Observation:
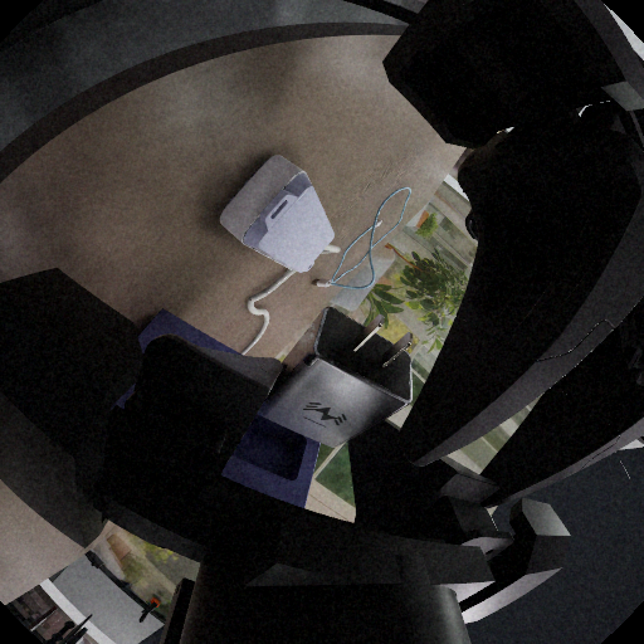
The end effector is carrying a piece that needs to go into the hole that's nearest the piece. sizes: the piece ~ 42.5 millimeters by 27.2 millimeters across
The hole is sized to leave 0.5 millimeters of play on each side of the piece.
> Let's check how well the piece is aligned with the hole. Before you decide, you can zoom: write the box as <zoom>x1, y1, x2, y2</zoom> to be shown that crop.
<zoom>150, 290, 450, 590</zoom>
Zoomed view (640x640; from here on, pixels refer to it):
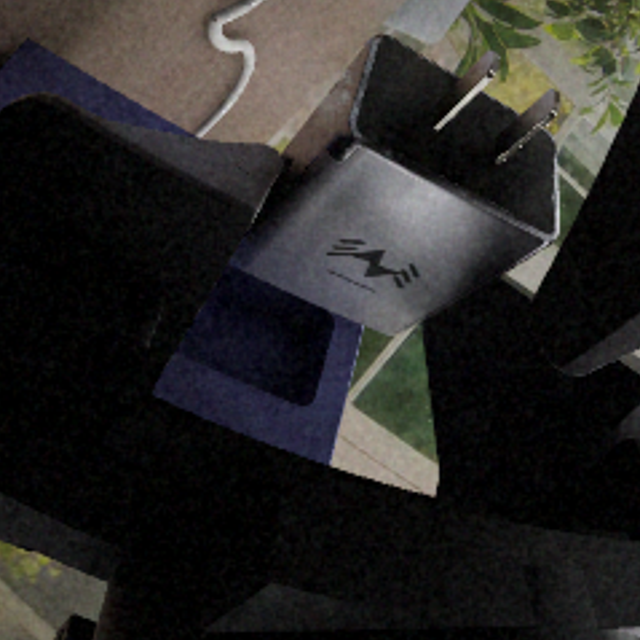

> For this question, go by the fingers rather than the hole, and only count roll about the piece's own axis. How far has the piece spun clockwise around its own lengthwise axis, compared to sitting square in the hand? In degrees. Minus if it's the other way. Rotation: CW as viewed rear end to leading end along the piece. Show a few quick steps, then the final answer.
Across its leading end, its midline runs from (247, 214) to (408, 291)
Square in the fingers, that would run from (247, 213) to (408, 292)
So it's rolled about 1° anticlockwise
Final answer: -1

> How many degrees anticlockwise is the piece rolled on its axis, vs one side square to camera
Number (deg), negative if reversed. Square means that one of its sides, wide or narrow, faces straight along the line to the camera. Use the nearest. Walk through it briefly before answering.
Across its leading end, its midline runs from (247, 214) to (408, 291)
Square to the camera, that would run from (270, 185) to (392, 325)
So it's rolled about 29° anticlockwise
Final answer: 29

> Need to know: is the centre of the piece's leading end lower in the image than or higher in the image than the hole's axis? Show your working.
Leading end at (330, 255), hole at (248, 328)
Gap along the axis ≈ 27.7 mm
Pushed straight in, it lands at (284, 296)
Its miss has a component of 39.0 px toward the top of the picture
Scale that way ≈ 3.58 px/mm
Offset = 39.0 / 3.58 = 10.9 mm
Final answer: higher

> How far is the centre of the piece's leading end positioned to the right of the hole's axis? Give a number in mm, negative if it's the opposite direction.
8.9

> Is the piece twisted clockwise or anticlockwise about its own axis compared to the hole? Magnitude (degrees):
1 deg anticlockwise

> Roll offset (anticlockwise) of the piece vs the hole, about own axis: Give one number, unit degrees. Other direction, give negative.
1
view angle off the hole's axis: 26 deg
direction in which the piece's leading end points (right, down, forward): [-0.49, 0.60, 0.63]
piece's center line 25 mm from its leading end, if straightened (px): (385, 205)
